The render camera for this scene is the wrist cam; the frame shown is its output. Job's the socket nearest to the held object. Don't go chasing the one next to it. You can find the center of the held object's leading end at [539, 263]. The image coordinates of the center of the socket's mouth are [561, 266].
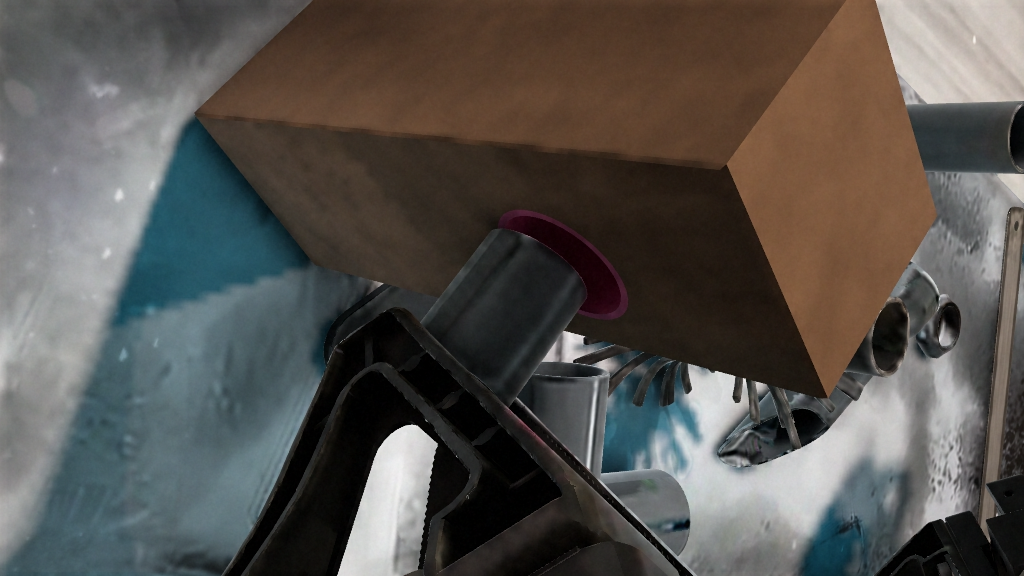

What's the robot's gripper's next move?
Swing the held object's rear end 4° toward the viewer, pivoting on its leading end. Move the held object 3.1 mm to the right and 2.6 mm toward the viewer. Then slide it straight in.
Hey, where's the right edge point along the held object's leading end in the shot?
[586, 298]
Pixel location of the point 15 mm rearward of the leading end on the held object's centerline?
[486, 334]
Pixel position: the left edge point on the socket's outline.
[506, 223]
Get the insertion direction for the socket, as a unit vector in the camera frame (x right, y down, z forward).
[0.57, -0.72, 0.39]
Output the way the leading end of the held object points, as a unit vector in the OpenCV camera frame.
[0.57, -0.76, 0.33]
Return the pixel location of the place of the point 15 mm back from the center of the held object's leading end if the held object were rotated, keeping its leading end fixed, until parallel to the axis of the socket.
[486, 331]
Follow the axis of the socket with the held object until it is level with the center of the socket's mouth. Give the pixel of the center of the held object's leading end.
[542, 260]
